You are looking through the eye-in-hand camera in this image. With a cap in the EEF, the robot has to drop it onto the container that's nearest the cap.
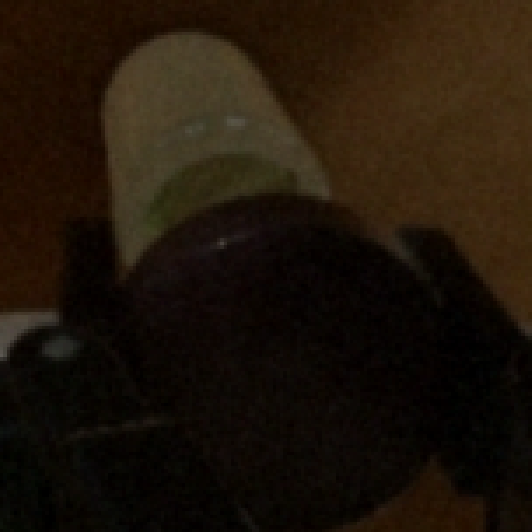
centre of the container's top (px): (232, 243)
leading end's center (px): (269, 346)
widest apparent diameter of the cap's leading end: 328 px
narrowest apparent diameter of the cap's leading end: 294 px
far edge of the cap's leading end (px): (316, 480)
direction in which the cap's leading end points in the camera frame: [-0.03, -0.26, 0.96]
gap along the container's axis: 51.3 mm
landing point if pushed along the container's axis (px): (222, 209)
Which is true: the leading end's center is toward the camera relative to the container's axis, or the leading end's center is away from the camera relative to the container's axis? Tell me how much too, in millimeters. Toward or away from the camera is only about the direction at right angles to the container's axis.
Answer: toward, 6.9 mm
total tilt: 0 degrees
